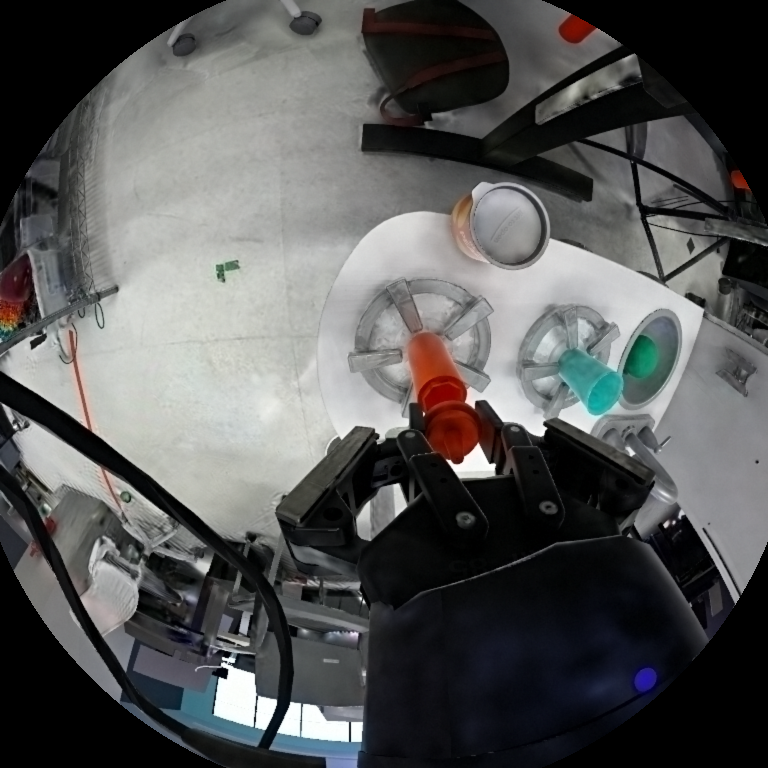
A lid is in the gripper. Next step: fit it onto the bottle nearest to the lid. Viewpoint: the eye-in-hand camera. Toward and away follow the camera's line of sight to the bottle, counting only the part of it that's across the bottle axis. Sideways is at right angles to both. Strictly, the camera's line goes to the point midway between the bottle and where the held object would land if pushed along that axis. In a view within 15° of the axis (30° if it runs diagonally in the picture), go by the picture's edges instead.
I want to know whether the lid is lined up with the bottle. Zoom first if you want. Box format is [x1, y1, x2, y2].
[340, 320, 520, 500]
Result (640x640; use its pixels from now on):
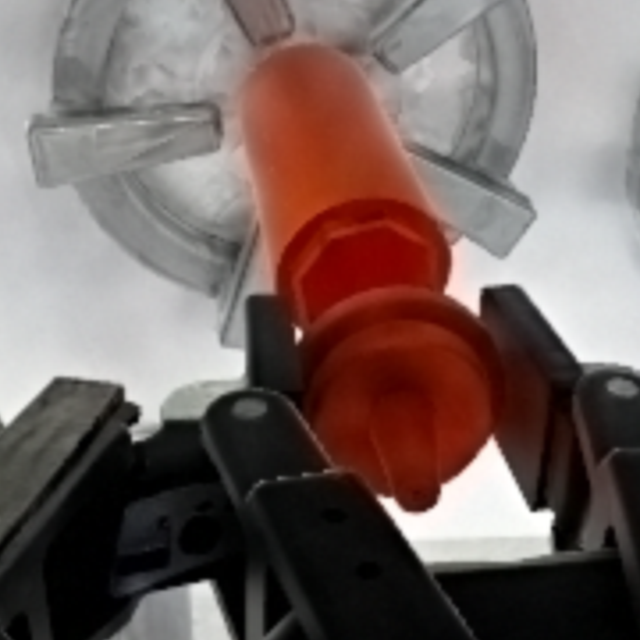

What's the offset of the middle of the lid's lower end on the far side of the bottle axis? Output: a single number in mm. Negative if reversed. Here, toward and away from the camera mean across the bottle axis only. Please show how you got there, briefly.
Leading end at (392, 386), bottle at (368, 286)
Gap along the axis ≈ 33.4 mm
Pushed straight on, it lands at (353, 273)
Its miss has a component of 17.3 px toward the camera
Scale that way ≈ 4.34 px/mm
Offset = 17.3 / 4.34 = 4.0 mm
=> -4.0

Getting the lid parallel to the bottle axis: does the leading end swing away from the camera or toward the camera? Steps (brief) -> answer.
Leading end at (392, 386)
30 mm back along its center line: (425, 488)
If it were straight, that would be at (438, 520)
The difference has a component of 31.0 px toward the camera
At about 4.79 px/mm, that's 31.0 / 4.79 = 6.5 mm
Its back end leans asin(6.5 / 30) = 13° that way, so its leading end points away from the camera
=> toward

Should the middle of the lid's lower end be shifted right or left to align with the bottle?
right

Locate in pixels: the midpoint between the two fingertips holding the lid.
(380, 340)

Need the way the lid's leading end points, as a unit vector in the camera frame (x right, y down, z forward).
[0.06, -0.32, 0.95]
